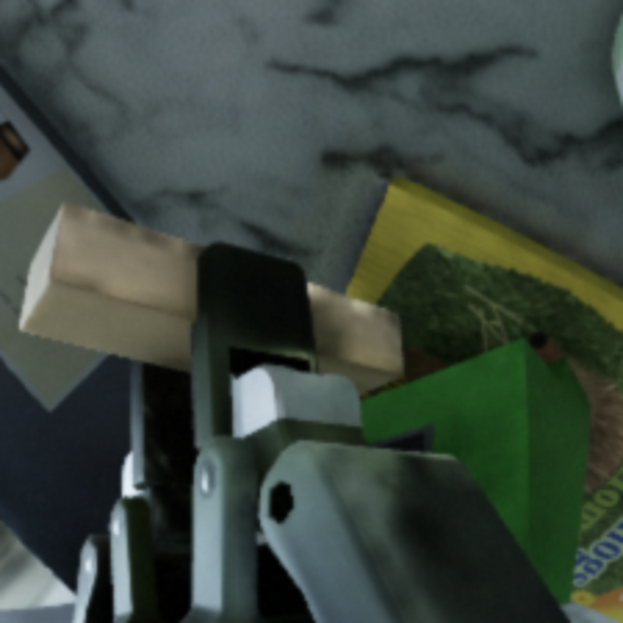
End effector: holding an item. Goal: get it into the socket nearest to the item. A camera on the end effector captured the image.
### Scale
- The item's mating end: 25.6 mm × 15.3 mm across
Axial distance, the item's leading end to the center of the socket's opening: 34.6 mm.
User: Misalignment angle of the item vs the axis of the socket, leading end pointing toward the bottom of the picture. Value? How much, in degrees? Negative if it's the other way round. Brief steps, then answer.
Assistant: Leading end at (365, 361)
50 mm back along its center line: (162, 308)
If it were straight, that would be at (202, 220)
The difference has a component of 94.4 px toward the bottom of the picture
At about 5.2 px/mm, that's 94.4 / 5.2 = 18.2 mm
Its tail end leans asin(18.2 / 50) = 21° that way, so its leading end points toward the top of the picture
Final answer: -21
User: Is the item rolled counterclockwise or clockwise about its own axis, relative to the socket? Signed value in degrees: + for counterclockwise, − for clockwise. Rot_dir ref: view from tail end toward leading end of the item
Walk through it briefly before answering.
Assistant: Across its leading end, its midline runs from (364, 330) to (367, 392)
Matched to the socket, that would run from (362, 332) to (369, 391)
So it's rolled about 6° clockwise
Final answer: -6
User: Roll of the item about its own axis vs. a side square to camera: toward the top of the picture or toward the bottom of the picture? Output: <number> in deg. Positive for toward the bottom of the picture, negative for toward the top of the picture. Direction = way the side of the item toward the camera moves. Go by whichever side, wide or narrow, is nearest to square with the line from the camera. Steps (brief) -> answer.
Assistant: Across its leading end, its midline runs from (364, 330) to (367, 392)
Square to the camera, that would run from (374, 329) to (357, 393)
So it's rolled about 27° toward the top of the picture
Final answer: -27
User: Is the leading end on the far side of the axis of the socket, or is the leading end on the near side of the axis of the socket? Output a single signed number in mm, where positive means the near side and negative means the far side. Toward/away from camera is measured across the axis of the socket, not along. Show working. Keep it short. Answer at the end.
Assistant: Leading end at (365, 361), socket at (378, 474)
Gap along the axis ≈ 34.6 mm
Pushed straight in, it lands at (447, 433)
Its miss has a component of 28.9 px to the near side
Scale that way ≈ 2.52 px/mm
Offset = 28.9 / 2.52 = 11.5 mm
Final answer: 11.5
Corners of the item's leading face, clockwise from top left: (331, 347), (400, 311), (405, 377), (333, 406)
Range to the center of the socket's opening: 17.6 cm
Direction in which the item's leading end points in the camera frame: [0.87, 0.23, 0.44]
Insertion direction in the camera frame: [0.72, 0.58, 0.40]
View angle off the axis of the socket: 49°
